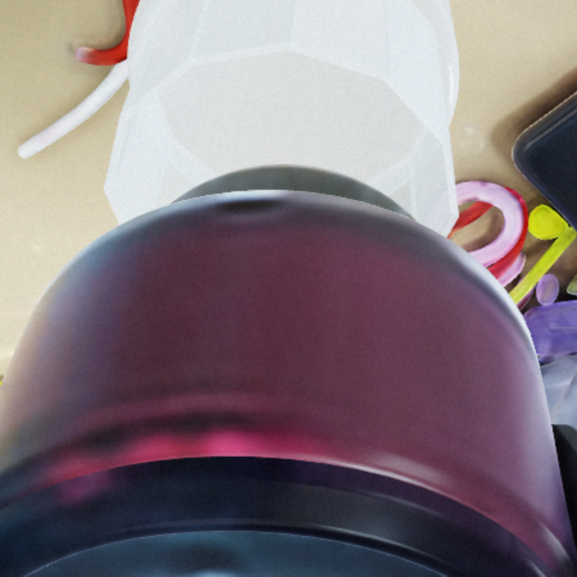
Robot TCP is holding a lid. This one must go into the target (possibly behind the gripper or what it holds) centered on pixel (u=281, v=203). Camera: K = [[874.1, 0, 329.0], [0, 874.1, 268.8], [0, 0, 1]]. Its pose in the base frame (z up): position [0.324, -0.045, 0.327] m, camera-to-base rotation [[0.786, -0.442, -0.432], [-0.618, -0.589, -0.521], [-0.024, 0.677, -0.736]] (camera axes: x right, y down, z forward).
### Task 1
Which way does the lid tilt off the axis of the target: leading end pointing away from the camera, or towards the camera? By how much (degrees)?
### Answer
4° away
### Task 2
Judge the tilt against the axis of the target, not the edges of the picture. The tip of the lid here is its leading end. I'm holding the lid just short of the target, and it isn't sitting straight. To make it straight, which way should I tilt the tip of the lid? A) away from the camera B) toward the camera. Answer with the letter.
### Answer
B
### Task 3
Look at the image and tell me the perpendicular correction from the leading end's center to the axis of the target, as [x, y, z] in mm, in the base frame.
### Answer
[-2.0, 2.1, 0.0]
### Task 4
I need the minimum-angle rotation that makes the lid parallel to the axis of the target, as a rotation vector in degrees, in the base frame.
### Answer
[3, -2, 0]
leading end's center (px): (292, 281)
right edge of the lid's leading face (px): (436, 295)
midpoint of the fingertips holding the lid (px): (279, 454)
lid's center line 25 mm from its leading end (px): (281, 398)
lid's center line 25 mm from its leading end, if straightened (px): (282, 406)
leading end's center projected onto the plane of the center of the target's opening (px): (298, 205)
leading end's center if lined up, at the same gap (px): (274, 279)
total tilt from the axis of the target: 4°
